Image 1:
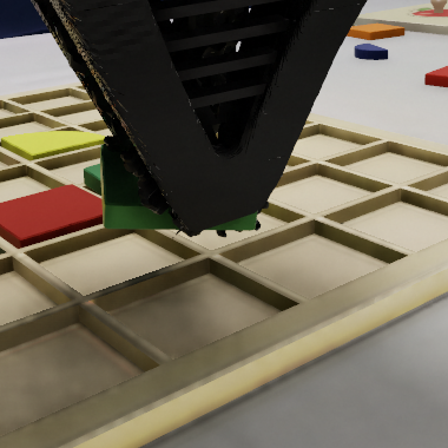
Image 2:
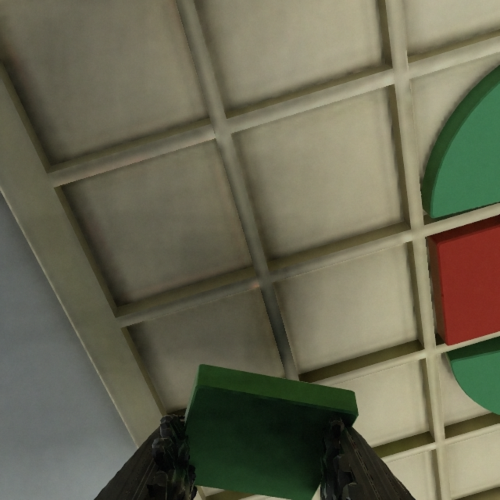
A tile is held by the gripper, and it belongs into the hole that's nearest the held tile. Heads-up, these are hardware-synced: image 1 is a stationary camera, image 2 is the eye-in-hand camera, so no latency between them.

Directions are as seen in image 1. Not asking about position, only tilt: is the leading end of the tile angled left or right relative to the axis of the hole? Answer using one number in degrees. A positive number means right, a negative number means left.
-8
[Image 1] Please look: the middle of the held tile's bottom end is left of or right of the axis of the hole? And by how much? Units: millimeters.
left, 2 mm
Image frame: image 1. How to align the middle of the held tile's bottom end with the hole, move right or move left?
right
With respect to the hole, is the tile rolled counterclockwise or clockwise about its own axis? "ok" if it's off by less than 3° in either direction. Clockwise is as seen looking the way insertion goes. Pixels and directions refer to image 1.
clockwise
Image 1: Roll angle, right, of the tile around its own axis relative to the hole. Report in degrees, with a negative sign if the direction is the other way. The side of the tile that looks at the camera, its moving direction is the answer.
-28
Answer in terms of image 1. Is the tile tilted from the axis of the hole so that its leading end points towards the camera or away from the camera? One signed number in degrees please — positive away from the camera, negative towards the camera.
6
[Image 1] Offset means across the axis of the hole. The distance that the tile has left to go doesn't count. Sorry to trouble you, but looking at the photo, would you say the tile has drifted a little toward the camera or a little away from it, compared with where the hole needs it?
away
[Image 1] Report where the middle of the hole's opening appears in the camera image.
(193, 302)
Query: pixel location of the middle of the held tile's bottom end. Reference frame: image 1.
(173, 196)
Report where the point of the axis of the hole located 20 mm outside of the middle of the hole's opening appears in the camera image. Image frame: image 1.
(186, 199)
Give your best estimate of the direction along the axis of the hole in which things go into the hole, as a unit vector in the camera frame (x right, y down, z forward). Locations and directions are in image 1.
[0.04, 0.95, 0.31]
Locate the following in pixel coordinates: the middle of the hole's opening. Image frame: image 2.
(210, 360)
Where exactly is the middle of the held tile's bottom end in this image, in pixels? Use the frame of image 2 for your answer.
(259, 426)
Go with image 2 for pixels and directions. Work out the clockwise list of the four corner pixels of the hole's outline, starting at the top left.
(118, 327), (259, 285), (291, 389), (166, 426)
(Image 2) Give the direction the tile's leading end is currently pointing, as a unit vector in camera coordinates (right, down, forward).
[0.02, -0.57, 0.82]
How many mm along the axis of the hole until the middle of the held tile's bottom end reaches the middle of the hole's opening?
18 mm
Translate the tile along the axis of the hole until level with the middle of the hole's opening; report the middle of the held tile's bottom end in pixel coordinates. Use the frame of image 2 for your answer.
(245, 357)
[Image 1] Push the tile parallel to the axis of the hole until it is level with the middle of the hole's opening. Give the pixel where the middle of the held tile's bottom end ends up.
(179, 286)
